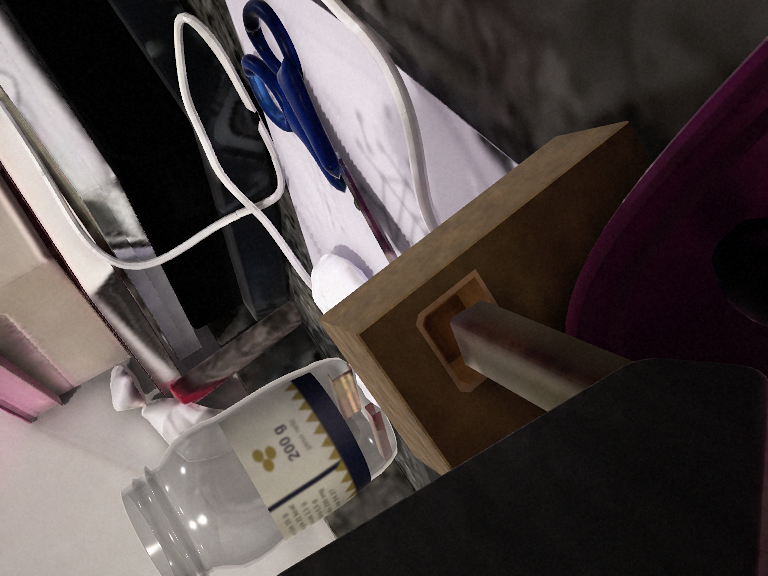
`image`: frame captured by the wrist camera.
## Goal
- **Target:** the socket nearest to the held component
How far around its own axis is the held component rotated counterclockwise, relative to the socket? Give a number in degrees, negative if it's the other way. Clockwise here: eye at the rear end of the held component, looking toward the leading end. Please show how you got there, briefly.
Across its leading end, its midline runs from x=457, y=343 to x=490, y=324
Matched to the socket, that would run from x=458, y=346 to x=489, y=321
So it's rolled about 9° clockwise
Answer: -9
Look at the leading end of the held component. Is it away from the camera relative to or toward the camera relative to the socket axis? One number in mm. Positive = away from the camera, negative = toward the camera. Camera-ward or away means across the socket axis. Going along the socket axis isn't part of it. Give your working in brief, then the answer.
Leading end at x=474, y=334, socket at x=469, y=333
Gap along the axis ≈ 13.8 mm
Pushed straight in, it lands at x=428, y=321
Its miss has a component of 43.1 px toward the camera
Scale that way ≈ 6.39 px/mm
Offset = 43.1 / 6.39 = 6.7 mm
Answer: -6.7
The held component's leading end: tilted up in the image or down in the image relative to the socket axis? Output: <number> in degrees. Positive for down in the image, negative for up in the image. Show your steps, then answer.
Leading end at x=474, y=334
20 mm back along its center line: x=581, y=386
If it were straight, that would be at x=570, y=359
The difference has a component of 23.2 px down in the image
At about 10.31 px/mm, that's 23.2 / 10.31 = 2.3 mm
Its rear end leans asin(2.3 / 20) = 7° that way, so its leading end points up in the image
Answer: -7
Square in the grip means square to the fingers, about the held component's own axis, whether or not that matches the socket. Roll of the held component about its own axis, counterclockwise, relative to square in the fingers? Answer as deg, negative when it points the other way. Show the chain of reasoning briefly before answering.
Across its leading end, its midline runs from x=457, y=343 to x=490, y=324
Square in the fingers, that would run from x=458, y=346 to x=489, y=322
So it's rolled about 8° clockwise
Answer: -8
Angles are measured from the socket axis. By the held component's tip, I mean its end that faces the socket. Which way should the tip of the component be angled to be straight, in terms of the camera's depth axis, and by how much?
Away from the camera, 6°
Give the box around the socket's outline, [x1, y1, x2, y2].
[419, 276, 517, 389]
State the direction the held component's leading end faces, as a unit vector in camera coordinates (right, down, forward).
[-0.41, -0.20, 0.89]
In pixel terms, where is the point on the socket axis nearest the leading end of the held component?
x=520, y=346
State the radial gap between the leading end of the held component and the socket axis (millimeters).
6.7 mm
